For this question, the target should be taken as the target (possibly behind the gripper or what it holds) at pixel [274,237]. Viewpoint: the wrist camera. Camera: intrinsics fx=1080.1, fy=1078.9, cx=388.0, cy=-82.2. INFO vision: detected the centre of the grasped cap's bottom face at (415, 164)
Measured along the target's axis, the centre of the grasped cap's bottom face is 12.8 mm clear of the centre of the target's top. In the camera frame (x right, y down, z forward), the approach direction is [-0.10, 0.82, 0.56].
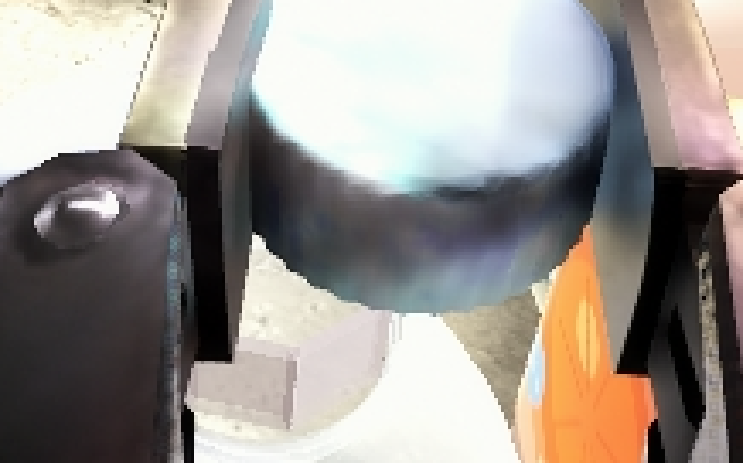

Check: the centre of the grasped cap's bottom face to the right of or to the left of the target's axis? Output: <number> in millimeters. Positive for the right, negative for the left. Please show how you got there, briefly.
Bottom at (415, 164), target at (274, 237)
Gap along the axis ≈ 12.8 mm
Pushed straight on, it lands at (400, 255)
Its miss has a component of 126.5 px to the right
Scale that way ≈ 10.25 px/mm
Offset = 126.5 / 10.25 = 12.3 mm
=> 12.3
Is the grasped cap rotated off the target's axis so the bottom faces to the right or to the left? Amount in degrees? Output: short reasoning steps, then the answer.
Bottom at (415, 164)
10 mm back along its center line: (422, 82)
If it were straight, that would be at (428, 83)
The difference has a component of 6.4 px to the left
At about 11.65 px/mm, that's 6.4 / 11.65 = 0.5 mm
Its top leans asin(0.5 / 10) = 3° that way, so its bottom points to the right
=> Right, 3°
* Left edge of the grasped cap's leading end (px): (237, 151)
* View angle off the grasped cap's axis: 43°
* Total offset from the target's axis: 12.3 mm
